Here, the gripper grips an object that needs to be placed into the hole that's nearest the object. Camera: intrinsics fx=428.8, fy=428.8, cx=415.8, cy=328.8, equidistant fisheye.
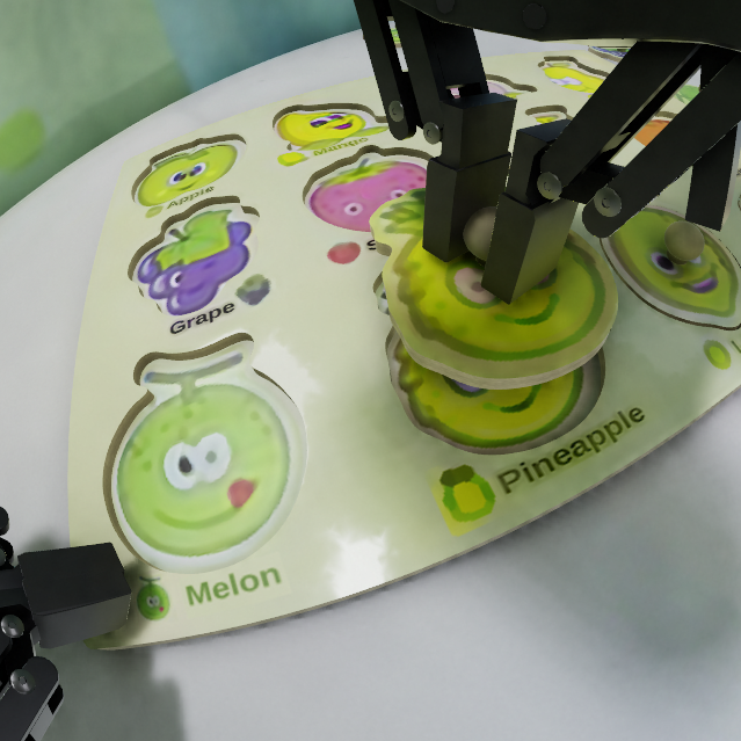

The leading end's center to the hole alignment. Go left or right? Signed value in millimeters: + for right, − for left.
1.0
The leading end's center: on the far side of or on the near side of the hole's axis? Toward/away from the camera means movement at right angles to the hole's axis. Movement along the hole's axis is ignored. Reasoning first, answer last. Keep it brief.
Leading end at (484, 267), hole at (483, 327)
Gap along the axis ≈ 12.9 mm
Pushed straight in, it lands at (481, 304)
Its miss has a component of 22.9 px to the far side
Scale that way ≈ 3.18 px/mm
Offset = 22.9 / 3.18 = 7.2 mm
So: Far side
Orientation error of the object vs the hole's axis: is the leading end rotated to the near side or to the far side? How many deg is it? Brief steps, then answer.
Leading end at (484, 267)
10 mm back along its center line: (487, 233)
If it were straight, that would be at (487, 234)
The difference has a component of 0.5 px to the far side
At about 3.05 px/mm, that's 0.5 / 3.05 = 0.2 mm
Its back end leans asin(0.2 / 10) = 1° that way, so its leading end points to the near side
So: 1° to the near side
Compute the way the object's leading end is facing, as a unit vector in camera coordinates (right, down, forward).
[0.06, 0.61, 0.79]
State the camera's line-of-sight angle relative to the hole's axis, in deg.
37
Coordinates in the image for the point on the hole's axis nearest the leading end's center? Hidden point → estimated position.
(487, 291)
